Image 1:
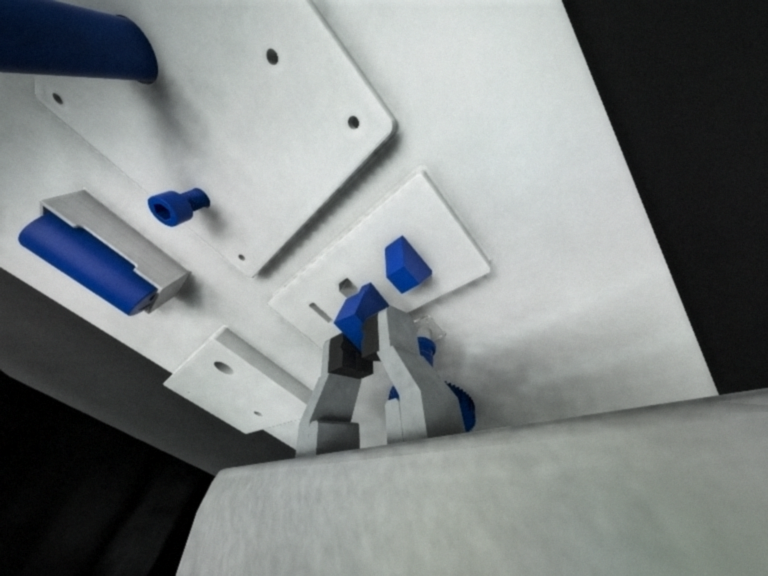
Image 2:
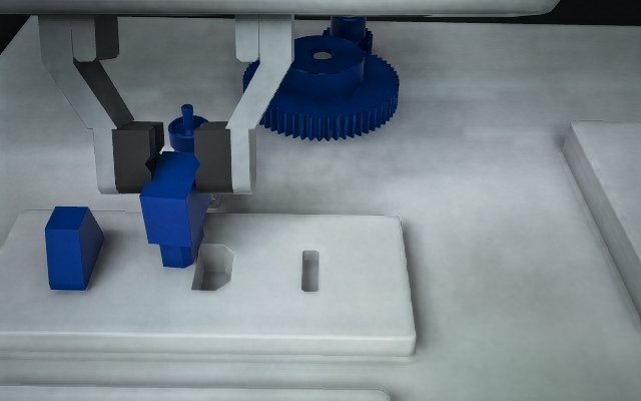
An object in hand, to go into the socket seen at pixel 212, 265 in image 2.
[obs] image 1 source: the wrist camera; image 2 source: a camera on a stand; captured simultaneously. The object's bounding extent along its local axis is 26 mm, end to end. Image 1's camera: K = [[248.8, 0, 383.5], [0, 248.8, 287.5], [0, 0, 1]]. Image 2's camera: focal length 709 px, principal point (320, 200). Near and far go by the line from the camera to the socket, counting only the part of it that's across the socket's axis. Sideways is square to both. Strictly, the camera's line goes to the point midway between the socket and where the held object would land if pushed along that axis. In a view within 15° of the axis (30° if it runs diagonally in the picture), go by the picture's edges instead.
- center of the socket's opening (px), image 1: (354, 295)
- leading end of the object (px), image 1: (374, 297)
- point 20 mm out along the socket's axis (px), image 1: (339, 321)
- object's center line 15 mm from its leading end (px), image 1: (366, 317)
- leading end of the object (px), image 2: (185, 248)
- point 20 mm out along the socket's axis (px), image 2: (207, 210)
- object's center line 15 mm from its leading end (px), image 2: (178, 207)
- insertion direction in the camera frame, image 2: [-0.02, 0.79, 0.62]
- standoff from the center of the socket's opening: 0.4 mm
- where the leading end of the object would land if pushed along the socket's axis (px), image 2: (185, 249)
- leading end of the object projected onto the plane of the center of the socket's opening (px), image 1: (374, 296)

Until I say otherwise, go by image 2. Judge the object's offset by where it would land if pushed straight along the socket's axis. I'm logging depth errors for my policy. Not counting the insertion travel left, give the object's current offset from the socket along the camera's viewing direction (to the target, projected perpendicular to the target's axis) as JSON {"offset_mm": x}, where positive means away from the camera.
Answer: {"offset_mm": 8.3}

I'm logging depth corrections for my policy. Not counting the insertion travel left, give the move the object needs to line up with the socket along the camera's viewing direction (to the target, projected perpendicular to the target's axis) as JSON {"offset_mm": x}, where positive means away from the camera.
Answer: {"offset_mm": -8.3}

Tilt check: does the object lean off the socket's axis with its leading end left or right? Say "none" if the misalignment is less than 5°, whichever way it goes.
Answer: none

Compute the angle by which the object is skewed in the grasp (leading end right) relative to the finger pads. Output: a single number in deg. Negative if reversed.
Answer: 0.0

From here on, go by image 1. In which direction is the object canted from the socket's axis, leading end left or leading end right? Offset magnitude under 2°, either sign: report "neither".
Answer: neither

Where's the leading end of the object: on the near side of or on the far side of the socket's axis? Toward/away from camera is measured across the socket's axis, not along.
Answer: near side

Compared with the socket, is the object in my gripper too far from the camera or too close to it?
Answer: It's too close to the camera.
